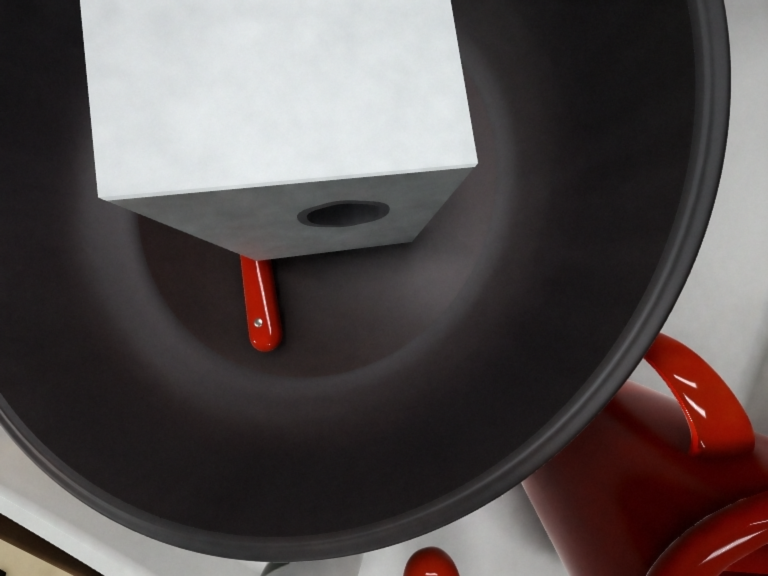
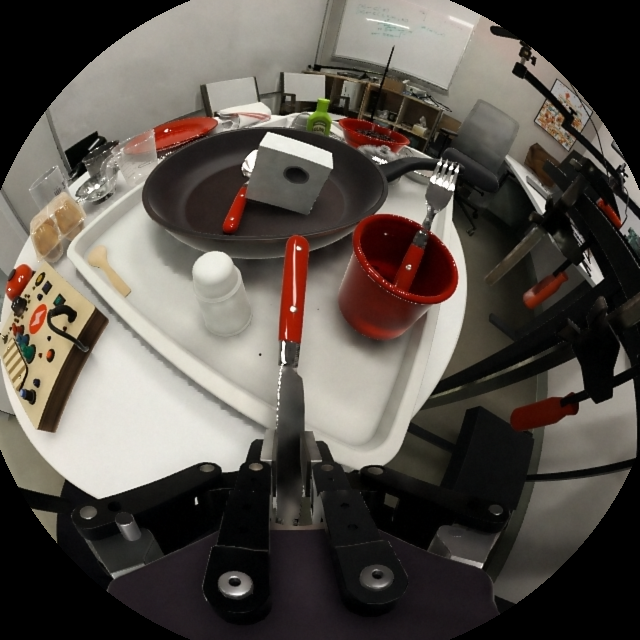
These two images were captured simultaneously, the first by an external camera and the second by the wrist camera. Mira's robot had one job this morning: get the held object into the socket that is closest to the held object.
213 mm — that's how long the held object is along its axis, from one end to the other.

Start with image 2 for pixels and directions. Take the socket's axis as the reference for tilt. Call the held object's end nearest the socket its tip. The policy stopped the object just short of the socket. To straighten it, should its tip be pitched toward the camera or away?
Its tip should be pitched away from the camera.
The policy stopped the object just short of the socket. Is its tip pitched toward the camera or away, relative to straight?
Its tip is pitched toward the camera.
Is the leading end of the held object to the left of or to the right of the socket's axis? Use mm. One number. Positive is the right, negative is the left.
10.4
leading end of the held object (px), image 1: (427, 554)
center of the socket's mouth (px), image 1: (344, 215)
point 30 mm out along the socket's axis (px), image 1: (357, 308)
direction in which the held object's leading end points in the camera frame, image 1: [-0.15, -0.99, 0.01]
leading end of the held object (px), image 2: (298, 237)
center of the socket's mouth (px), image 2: (296, 175)
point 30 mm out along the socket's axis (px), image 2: (293, 188)
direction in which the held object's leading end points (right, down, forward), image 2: [0.01, -0.90, 0.44]
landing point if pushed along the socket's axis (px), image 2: (305, 176)
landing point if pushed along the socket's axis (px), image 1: (376, 209)
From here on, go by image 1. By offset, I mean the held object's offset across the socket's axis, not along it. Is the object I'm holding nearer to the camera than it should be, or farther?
It's nearer than it should be.
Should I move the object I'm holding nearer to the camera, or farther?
I should move it farther.
